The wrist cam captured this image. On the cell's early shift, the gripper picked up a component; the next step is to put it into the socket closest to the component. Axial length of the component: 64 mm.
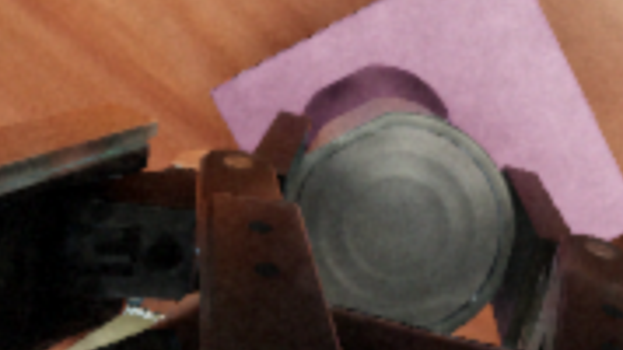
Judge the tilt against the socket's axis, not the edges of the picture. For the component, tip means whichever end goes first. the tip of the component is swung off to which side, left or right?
left

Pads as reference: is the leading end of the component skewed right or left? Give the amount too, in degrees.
0.3 deg left

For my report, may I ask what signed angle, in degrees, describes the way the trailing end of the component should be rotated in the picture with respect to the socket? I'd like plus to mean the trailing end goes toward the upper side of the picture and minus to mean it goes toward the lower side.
-6.4°

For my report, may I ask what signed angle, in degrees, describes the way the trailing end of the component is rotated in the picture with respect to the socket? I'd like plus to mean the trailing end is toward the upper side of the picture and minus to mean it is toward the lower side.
+6.4°

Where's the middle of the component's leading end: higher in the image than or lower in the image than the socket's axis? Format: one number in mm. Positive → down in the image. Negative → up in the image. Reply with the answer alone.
7.5

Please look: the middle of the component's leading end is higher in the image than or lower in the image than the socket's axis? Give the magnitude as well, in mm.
7.5 mm lower

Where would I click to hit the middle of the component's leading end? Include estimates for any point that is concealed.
(384, 176)

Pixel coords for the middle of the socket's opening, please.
(375, 143)

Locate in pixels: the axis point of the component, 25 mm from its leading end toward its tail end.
(388, 192)

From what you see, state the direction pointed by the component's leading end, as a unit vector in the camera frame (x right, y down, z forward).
[0.02, -0.06, 1.00]

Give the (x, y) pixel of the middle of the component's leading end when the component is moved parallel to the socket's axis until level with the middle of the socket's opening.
(384, 169)

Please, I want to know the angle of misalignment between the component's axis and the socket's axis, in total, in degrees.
6.7
